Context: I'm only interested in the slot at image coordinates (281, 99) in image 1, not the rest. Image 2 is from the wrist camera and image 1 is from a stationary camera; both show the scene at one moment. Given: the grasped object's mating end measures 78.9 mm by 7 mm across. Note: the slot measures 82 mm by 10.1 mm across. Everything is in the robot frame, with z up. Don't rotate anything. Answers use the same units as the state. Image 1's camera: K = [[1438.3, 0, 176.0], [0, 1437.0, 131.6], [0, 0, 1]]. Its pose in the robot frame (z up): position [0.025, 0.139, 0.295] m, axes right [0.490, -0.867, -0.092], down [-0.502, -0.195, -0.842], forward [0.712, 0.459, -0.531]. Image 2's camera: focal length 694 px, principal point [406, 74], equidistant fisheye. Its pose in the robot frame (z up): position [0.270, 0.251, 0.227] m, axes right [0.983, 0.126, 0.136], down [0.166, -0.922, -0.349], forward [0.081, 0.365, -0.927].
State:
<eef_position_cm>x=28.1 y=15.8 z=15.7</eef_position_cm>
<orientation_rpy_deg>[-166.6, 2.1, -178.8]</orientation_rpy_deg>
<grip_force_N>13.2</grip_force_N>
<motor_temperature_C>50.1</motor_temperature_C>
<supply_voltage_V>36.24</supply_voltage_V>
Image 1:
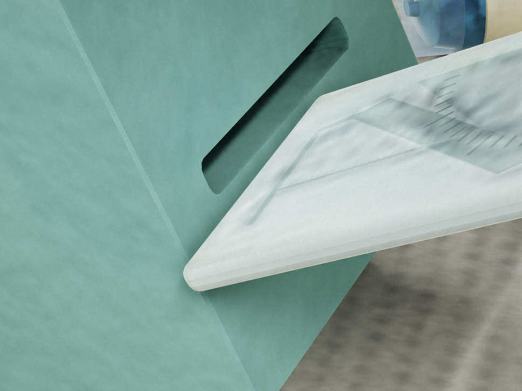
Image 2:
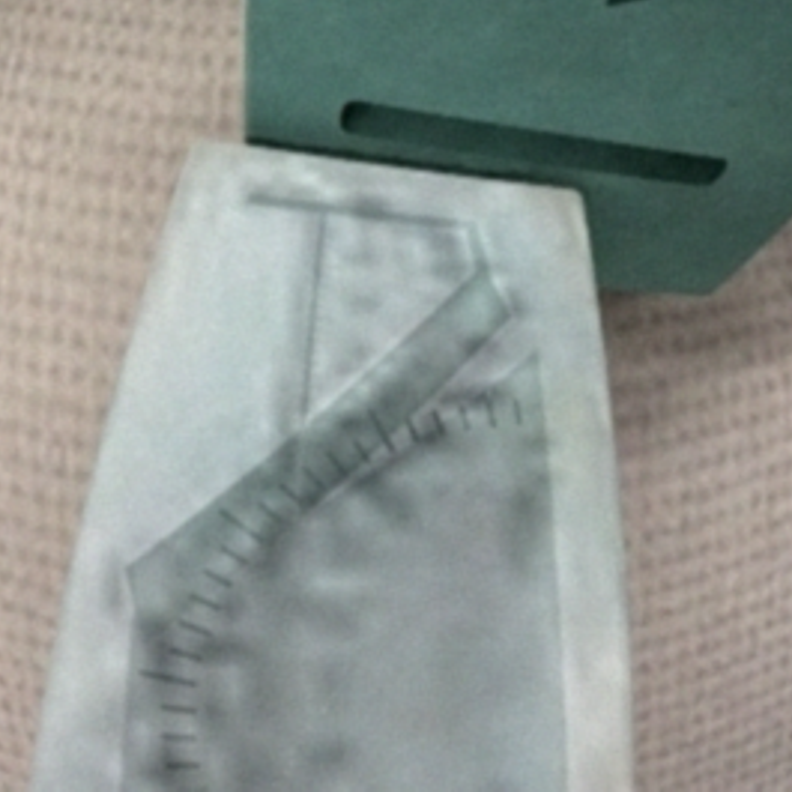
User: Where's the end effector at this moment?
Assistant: x=28.1 y=15.8 z=15.7

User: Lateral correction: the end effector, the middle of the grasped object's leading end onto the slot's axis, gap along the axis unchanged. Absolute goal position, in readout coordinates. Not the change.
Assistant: x=31.1 y=16.2 z=16.6

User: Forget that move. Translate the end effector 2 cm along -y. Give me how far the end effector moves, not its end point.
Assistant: x=0.0 y=-2.0 z=0.0
